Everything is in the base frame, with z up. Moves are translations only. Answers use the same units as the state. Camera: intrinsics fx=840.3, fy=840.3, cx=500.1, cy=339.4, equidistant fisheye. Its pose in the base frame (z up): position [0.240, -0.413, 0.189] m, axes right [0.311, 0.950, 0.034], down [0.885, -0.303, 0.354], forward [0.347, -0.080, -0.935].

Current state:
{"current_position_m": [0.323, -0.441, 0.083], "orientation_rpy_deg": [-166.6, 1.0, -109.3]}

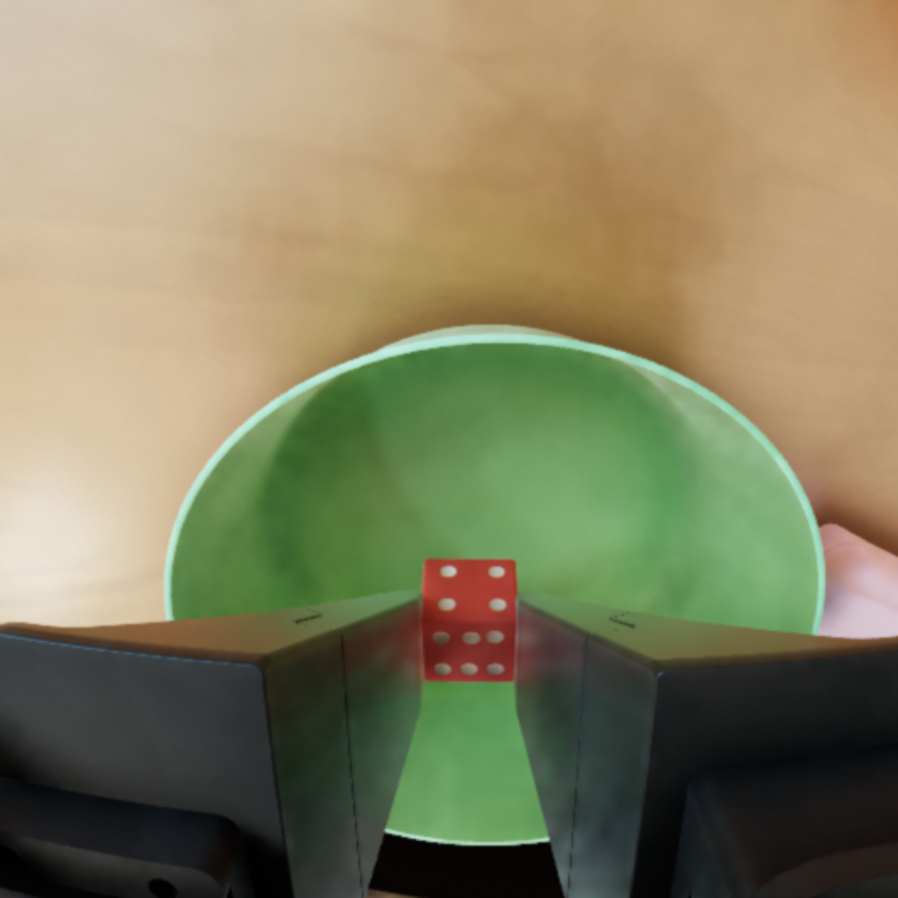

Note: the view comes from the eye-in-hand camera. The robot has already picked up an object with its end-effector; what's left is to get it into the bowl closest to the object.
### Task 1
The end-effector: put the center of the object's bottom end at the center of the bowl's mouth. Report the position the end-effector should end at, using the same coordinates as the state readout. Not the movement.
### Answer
[0.339, -0.442, 0.081]
